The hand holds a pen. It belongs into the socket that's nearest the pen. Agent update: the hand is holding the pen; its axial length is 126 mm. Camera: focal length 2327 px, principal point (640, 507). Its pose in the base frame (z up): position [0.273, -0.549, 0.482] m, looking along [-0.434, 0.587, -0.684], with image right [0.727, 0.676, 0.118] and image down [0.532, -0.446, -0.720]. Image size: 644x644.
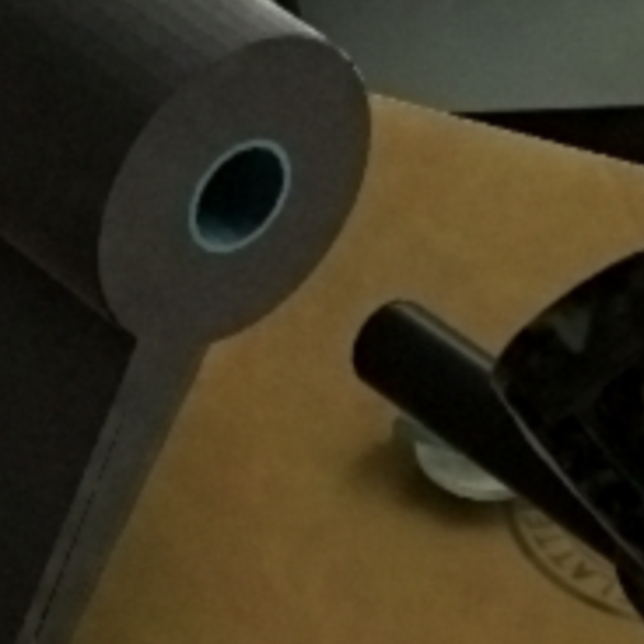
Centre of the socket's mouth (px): (240, 196)
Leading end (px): (379, 335)
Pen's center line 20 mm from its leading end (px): (510, 427)
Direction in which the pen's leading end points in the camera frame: [-0.73, -0.52, 0.44]
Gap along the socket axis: 23.8 mm
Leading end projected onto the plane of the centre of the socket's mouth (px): (236, 229)
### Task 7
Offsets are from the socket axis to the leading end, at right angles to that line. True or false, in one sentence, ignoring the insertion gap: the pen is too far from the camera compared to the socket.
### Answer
True, it is too far from the camera.
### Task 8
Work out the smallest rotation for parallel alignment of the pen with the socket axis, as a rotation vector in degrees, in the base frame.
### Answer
[0, 1, 0]
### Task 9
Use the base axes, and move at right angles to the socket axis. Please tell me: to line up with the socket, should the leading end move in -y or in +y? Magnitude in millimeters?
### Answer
+y, 0.5 mm
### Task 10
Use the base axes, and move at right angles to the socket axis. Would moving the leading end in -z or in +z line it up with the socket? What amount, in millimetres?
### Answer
+z, 4.4 mm
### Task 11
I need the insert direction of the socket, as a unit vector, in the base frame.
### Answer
[-1.00, 0.00, 0.00]
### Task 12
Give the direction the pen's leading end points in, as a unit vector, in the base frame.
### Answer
[-1.00, 0.00, -0.02]
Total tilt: 1°
